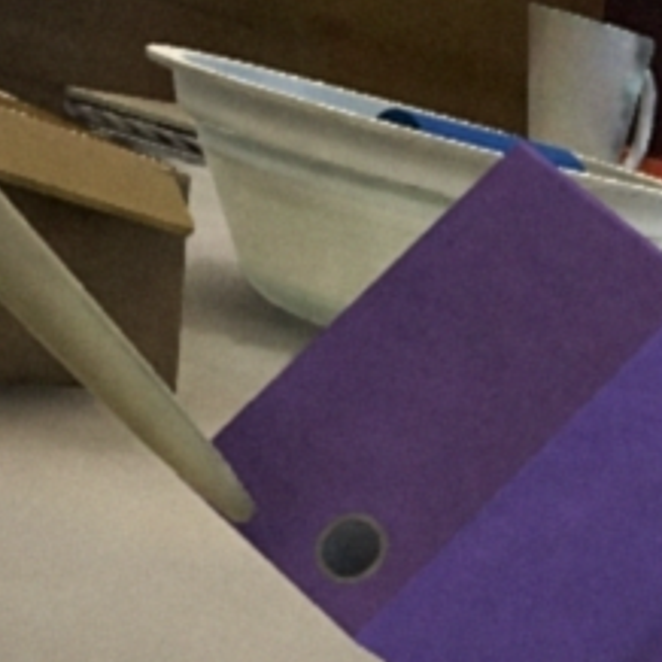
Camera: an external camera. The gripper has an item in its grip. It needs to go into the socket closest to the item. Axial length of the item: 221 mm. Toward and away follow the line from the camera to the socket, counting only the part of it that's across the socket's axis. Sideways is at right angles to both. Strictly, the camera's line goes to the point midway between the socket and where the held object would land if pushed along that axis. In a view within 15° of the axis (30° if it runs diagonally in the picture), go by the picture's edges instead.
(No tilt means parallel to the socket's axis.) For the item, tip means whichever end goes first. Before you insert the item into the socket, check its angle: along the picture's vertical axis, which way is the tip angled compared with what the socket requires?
Down

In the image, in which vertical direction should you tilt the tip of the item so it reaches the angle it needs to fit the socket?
Up

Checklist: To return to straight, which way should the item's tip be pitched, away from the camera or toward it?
The tip should be pitched 9° toward the camera.

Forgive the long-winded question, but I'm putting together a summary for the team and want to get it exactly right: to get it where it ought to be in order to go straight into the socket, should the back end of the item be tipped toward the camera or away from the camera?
Away

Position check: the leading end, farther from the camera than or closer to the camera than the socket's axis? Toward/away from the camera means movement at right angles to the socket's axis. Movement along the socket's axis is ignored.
Farther

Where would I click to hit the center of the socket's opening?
[351, 548]

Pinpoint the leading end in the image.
[243, 512]

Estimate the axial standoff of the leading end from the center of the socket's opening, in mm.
1.9 mm

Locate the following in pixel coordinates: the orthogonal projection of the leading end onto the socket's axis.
[339, 539]
